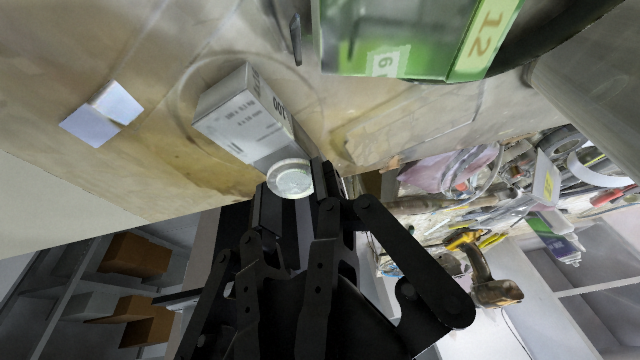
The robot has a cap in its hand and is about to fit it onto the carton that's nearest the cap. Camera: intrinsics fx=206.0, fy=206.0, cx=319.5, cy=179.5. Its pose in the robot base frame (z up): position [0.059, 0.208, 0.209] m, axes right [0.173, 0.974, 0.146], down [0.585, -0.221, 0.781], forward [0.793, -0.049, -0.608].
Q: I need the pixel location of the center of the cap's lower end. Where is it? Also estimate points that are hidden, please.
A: [294, 177]
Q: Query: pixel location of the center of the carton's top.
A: [294, 173]
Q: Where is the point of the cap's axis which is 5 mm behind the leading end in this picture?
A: [294, 182]
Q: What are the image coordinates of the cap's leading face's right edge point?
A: [320, 175]
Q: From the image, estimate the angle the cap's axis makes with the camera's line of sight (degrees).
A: 46
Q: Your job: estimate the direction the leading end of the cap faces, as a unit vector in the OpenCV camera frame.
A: [-0.12, -0.73, 0.67]
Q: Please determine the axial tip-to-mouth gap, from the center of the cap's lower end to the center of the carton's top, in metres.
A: 0.0072
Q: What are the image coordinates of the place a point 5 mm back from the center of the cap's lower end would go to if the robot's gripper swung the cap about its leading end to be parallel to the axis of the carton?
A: [294, 182]
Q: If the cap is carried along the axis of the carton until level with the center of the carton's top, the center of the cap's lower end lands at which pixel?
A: [293, 170]
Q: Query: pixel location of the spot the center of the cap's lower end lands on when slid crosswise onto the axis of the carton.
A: [295, 180]
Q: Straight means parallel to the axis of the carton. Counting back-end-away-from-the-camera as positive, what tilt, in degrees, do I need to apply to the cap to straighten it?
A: 5 degrees
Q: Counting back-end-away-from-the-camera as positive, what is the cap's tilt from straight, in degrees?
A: -5 degrees
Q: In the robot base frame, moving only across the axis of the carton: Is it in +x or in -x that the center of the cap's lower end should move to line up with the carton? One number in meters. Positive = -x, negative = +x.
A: -0.0039
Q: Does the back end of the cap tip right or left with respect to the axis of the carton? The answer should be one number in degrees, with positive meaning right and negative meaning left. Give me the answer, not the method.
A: -2
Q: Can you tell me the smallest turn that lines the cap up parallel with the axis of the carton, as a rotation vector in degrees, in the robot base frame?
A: [-1, 5, 0]
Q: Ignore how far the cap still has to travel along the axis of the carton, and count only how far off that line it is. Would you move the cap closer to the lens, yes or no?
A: No
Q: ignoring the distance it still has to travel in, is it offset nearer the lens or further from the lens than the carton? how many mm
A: nearer the lens, 3.9 mm
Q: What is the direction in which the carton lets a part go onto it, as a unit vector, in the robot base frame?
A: [0.00, 0.00, -1.00]
